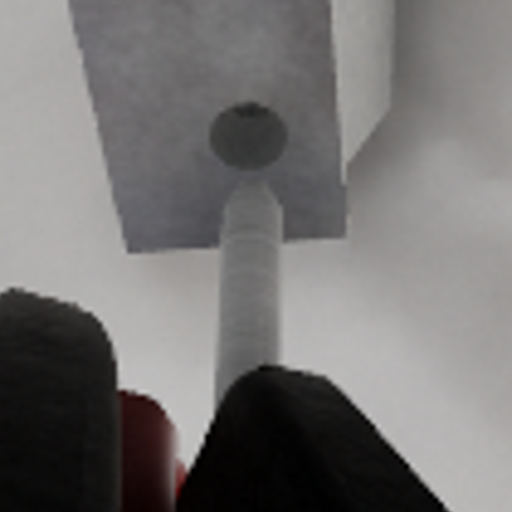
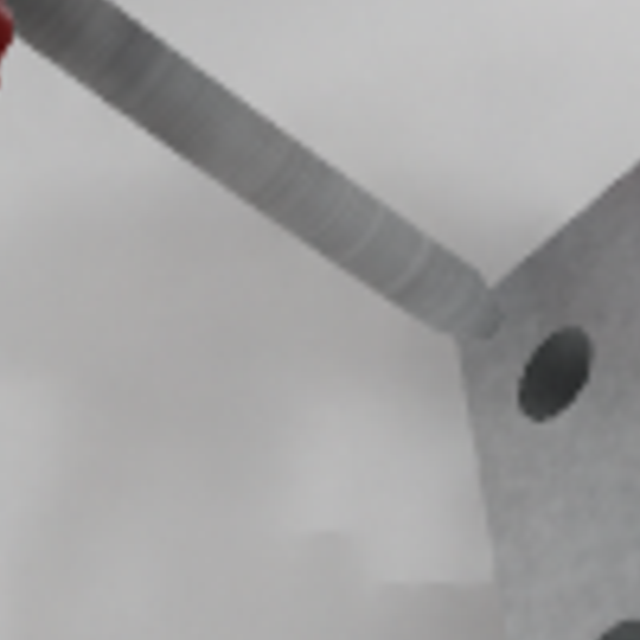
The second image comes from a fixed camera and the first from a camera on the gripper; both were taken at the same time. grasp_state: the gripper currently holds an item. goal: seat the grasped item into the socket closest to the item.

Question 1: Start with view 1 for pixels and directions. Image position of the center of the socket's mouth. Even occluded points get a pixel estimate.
[248, 137]

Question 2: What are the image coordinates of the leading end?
[253, 187]

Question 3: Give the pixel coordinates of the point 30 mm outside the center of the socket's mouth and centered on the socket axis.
[240, 329]

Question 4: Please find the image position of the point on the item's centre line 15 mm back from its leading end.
[250, 291]

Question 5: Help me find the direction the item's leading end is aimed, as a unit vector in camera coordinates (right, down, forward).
[0.02, -0.77, 0.64]

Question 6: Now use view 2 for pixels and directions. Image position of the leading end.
[493, 326]

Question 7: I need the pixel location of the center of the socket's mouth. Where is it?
[554, 374]

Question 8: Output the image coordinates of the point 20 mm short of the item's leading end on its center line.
[298, 190]

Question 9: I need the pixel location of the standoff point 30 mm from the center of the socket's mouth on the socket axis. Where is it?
[260, 195]

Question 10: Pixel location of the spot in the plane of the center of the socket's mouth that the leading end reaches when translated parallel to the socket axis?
[547, 359]

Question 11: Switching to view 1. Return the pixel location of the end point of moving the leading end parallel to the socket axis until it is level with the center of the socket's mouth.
[254, 153]

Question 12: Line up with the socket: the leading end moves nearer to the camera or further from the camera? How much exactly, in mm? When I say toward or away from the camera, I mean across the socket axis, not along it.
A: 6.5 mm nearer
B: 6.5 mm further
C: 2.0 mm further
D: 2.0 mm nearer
D

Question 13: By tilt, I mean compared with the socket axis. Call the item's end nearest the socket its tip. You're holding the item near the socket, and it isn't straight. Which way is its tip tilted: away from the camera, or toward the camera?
toward

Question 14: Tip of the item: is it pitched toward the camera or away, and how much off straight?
Toward, 5°

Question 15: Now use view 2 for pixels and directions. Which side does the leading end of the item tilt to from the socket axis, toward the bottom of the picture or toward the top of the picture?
down

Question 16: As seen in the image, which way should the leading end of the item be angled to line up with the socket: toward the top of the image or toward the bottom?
top
